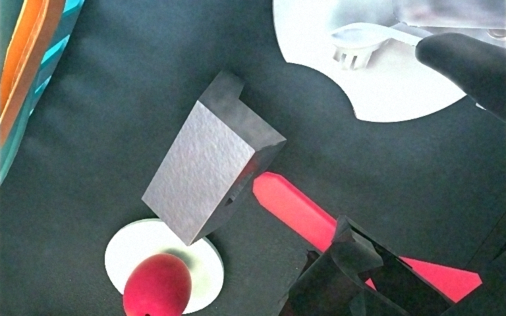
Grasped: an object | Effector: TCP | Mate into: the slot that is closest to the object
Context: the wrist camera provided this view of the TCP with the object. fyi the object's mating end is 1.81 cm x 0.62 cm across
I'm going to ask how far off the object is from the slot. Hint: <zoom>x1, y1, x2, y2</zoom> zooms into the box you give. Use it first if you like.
<zoom>190, 80, 370, 260</zoom>
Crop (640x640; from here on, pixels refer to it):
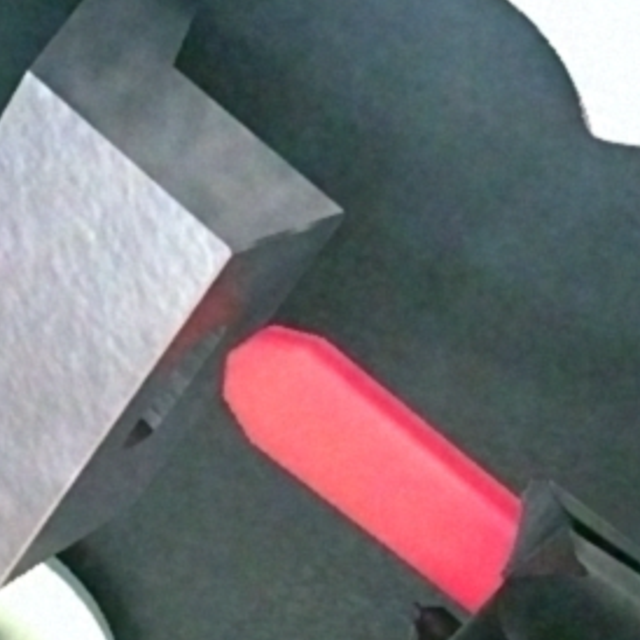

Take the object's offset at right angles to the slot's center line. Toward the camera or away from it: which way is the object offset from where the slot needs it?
Away

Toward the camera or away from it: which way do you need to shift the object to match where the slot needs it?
Toward

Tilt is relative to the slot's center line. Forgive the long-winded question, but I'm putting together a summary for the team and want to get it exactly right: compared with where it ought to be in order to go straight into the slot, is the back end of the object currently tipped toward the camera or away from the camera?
Toward

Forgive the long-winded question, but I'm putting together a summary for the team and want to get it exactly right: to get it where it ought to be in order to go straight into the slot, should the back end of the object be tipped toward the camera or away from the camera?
Away

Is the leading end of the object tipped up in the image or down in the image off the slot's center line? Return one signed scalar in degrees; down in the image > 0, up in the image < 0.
1.1

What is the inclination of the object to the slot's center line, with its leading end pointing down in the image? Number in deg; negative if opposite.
1.1

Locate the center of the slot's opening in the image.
[173, 388]

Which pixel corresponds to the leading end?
[240, 347]

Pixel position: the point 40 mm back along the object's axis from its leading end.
[462, 540]

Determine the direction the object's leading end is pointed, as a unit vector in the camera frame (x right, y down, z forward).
[-0.73, -0.62, 0.30]

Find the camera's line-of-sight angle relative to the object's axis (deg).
75.0 degrees

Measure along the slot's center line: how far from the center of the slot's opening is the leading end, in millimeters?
3 mm

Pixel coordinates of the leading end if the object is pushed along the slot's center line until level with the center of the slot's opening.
[227, 335]
